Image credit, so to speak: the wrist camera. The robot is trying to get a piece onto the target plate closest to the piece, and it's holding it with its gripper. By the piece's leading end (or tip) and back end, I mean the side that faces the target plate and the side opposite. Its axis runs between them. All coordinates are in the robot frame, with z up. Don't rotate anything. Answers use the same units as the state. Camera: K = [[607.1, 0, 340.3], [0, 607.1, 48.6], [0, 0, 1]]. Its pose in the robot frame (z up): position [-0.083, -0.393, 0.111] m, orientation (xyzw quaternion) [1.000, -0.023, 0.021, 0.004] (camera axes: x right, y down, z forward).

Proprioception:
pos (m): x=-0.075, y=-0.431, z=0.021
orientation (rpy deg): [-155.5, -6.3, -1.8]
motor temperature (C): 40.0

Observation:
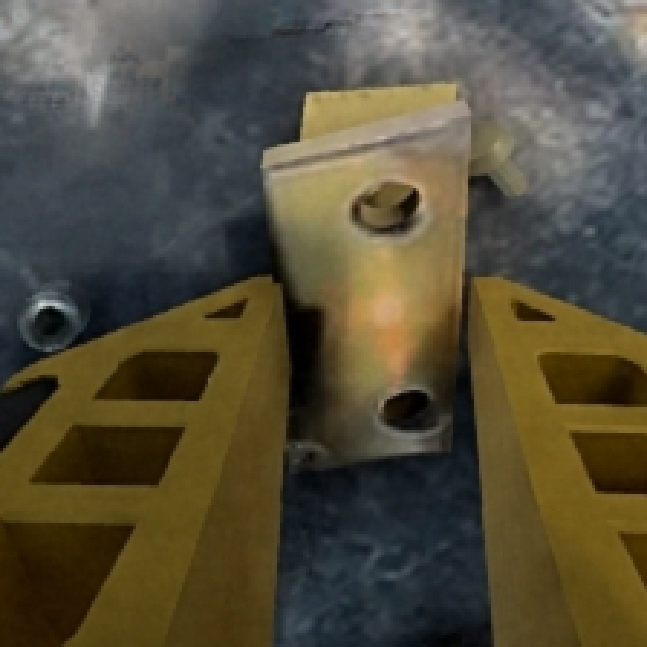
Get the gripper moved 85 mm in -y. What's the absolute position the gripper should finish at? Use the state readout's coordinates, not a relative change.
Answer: x=-0.075, y=-0.516, z=0.021
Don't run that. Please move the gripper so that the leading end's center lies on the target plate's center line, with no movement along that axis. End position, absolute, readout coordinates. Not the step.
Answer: x=-0.075, y=-0.431, z=0.021
